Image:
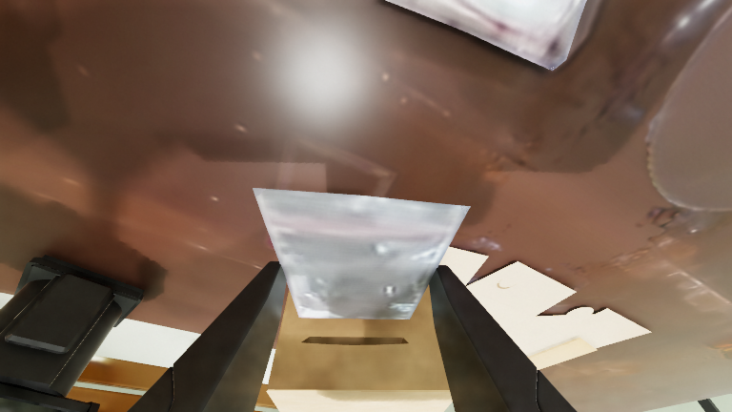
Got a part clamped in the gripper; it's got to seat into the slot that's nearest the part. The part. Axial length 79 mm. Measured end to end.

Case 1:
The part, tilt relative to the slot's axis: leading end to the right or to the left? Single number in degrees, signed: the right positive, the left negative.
0
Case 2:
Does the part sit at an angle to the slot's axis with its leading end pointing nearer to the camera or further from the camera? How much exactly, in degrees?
7° further
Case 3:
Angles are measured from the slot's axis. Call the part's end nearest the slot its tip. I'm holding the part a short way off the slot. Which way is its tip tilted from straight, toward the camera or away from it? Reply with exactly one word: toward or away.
away
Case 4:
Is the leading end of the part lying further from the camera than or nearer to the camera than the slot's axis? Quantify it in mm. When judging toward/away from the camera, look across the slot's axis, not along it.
3 mm further
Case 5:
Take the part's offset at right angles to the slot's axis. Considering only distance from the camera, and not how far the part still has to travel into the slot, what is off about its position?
It is too far from the camera
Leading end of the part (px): (354, 318)
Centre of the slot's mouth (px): (355, 341)
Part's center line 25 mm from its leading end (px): (355, 293)
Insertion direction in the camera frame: [-0.04, 0.75, 0.66]
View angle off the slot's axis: 22°
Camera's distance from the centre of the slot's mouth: 14.4 cm
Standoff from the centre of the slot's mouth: 17 mm
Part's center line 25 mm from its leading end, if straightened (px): (355, 285)
